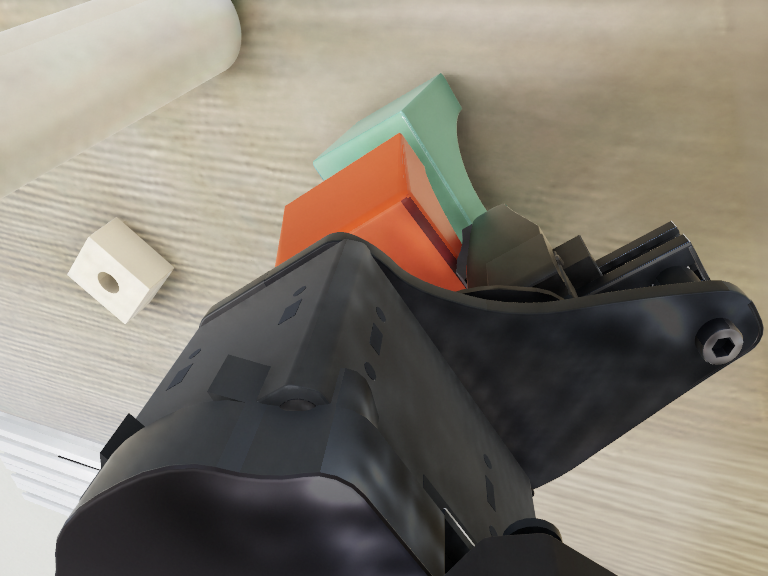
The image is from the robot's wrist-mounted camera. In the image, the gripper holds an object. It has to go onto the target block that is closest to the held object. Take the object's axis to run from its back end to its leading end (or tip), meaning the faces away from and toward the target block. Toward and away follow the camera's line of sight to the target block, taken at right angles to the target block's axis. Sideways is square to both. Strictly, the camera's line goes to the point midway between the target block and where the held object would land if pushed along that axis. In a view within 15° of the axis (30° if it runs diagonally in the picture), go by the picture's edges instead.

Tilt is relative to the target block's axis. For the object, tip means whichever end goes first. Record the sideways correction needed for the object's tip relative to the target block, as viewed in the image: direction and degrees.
Right, 21°
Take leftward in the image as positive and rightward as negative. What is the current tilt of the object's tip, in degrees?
21°
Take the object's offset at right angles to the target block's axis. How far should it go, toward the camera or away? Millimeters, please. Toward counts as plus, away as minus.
-2 mm
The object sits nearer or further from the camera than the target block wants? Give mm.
Nearer, 2 mm.
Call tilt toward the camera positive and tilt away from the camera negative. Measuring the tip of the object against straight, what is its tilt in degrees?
-14°
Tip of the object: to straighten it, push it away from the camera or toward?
Toward
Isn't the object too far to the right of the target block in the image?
Yes
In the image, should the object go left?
Yes
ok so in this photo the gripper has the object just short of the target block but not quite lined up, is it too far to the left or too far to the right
too far to the right
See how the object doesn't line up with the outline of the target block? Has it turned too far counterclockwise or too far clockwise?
clockwise
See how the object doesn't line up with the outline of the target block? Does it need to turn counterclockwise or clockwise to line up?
counterclockwise
